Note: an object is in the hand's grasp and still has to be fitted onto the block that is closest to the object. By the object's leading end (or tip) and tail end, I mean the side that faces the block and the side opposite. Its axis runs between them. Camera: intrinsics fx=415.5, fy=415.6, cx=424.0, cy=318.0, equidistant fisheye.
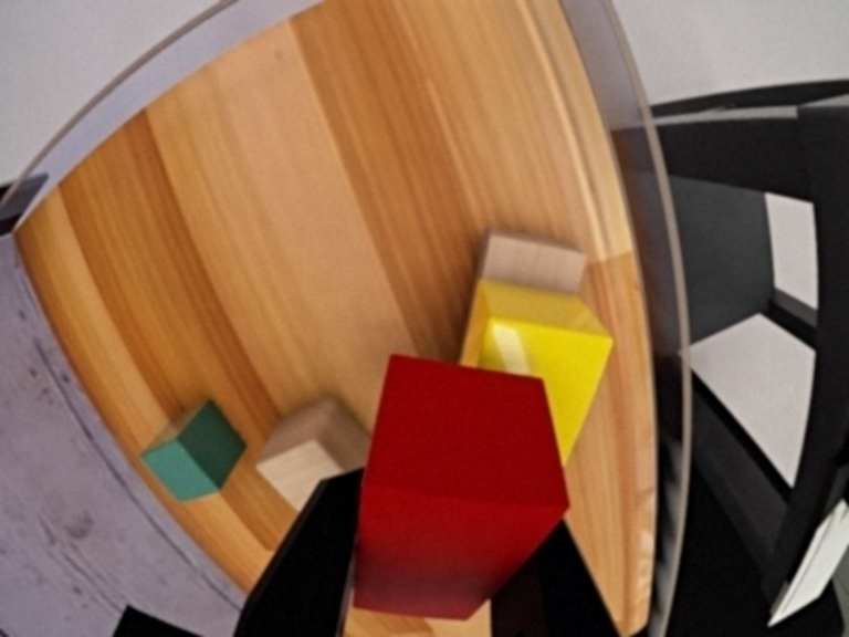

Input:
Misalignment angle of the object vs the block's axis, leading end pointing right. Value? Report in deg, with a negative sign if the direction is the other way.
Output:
2.2
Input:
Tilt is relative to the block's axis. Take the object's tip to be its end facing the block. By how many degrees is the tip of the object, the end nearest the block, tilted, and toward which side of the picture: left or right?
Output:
2.2° to the right
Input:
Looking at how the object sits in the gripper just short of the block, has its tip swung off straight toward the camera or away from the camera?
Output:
Its tip has swung 10.9° toward the camera.
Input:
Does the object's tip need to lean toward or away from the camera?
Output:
It needs to lean away from the camera.
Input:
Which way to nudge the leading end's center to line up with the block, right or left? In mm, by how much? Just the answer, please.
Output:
19.5 mm right
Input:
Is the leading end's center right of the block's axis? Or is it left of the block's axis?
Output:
left
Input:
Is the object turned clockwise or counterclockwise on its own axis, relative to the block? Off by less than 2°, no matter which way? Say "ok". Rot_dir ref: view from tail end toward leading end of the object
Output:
ok
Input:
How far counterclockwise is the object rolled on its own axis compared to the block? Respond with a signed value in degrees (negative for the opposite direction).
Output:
-1.4
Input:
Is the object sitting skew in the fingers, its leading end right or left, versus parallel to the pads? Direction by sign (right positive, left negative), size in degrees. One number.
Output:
0.0
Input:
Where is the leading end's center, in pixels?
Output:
(439, 463)
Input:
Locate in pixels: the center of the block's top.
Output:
(519, 442)
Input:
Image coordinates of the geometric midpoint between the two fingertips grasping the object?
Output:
(435, 512)
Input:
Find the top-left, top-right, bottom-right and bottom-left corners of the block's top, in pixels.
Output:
(487, 316), (616, 338), (538, 525), (437, 516)
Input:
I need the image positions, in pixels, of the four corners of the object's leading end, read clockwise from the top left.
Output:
(389, 352), (545, 378), (470, 529), (367, 515)
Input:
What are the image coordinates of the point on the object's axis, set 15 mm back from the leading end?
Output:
(436, 519)
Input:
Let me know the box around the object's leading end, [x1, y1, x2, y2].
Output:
[367, 352, 545, 529]
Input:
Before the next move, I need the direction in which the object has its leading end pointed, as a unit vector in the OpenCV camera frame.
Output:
[0.07, -0.54, 0.84]
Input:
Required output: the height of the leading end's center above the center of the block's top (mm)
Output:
7.9
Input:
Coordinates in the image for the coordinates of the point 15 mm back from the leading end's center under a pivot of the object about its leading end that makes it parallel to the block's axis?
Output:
(437, 511)
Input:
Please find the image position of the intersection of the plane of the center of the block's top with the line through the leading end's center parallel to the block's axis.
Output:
(439, 442)
